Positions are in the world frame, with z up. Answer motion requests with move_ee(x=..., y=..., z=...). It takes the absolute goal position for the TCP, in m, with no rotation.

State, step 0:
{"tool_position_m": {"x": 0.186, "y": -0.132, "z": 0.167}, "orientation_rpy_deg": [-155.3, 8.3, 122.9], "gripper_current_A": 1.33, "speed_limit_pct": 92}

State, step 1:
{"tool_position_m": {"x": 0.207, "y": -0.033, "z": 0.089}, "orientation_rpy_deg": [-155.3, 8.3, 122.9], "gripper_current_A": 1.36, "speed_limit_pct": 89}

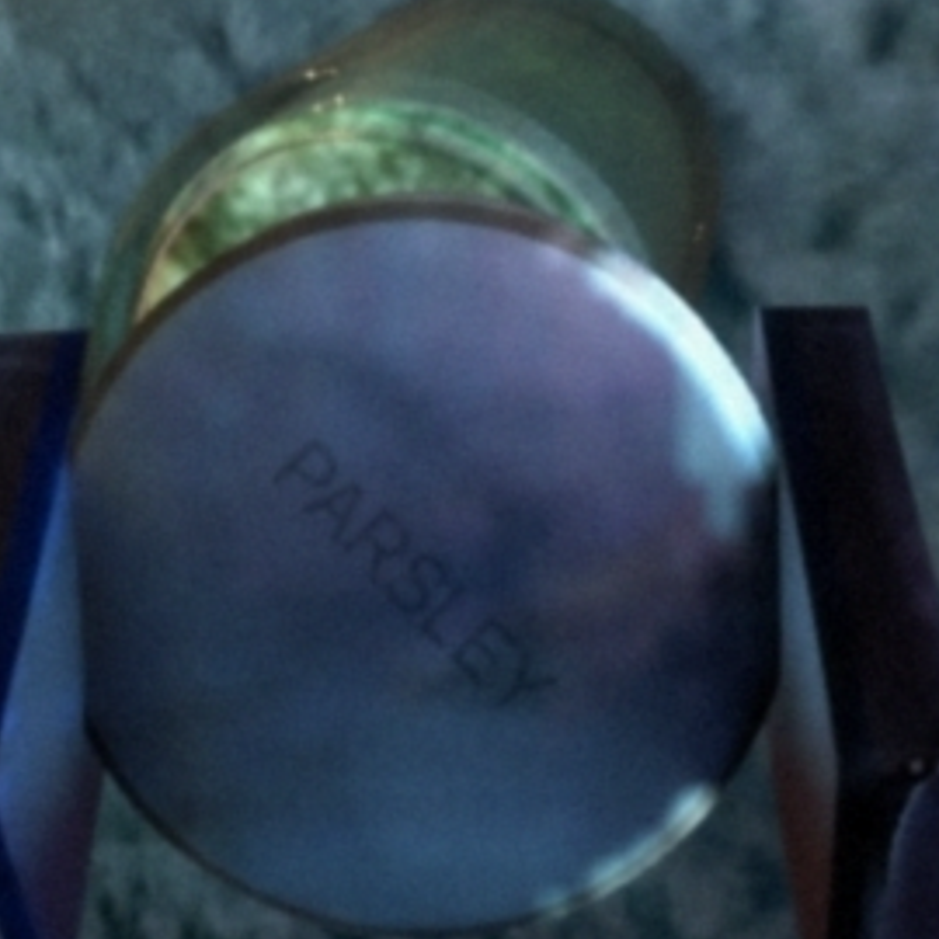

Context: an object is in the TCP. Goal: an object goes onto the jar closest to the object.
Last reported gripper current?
1.36 A
